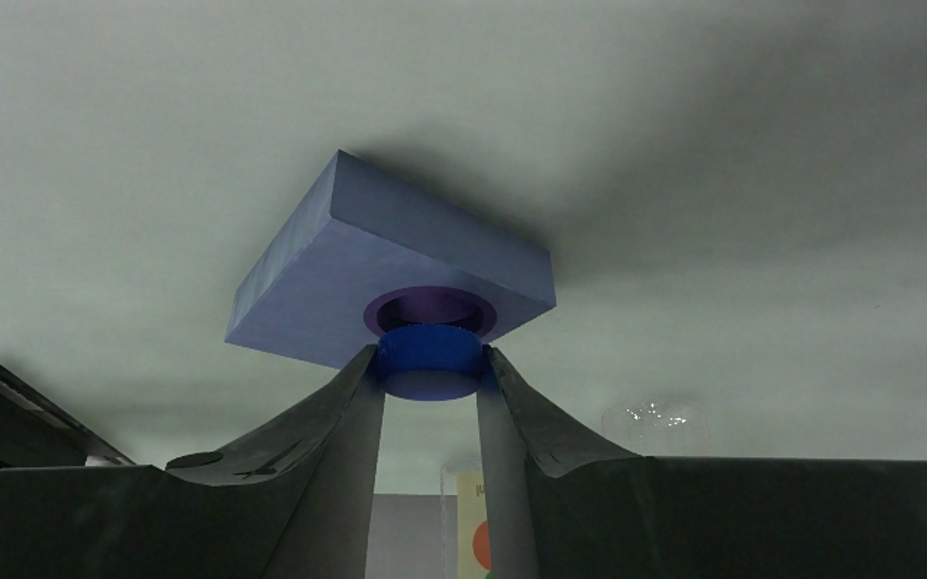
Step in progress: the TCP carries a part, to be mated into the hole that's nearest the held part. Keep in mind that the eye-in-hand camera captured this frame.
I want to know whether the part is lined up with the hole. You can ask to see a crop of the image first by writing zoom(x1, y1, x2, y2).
zoom(370, 240, 590, 460)
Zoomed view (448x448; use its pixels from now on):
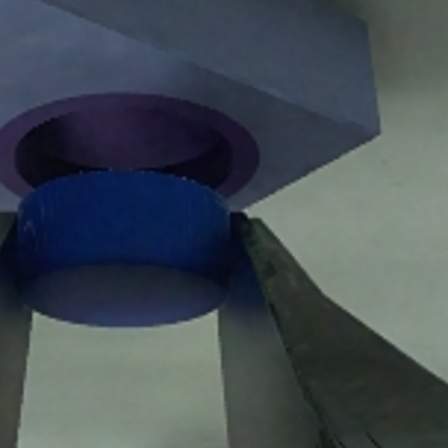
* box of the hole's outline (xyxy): [12, 107, 234, 210]
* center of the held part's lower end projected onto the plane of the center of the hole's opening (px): (125, 156)
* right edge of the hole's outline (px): (234, 164)
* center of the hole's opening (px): (124, 163)
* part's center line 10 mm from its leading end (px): (123, 282)
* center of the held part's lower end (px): (125, 215)

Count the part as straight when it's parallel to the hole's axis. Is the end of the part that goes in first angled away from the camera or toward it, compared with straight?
toward
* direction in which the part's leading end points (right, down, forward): [-0.01, -0.87, 0.49]
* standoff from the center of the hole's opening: 9.6 mm
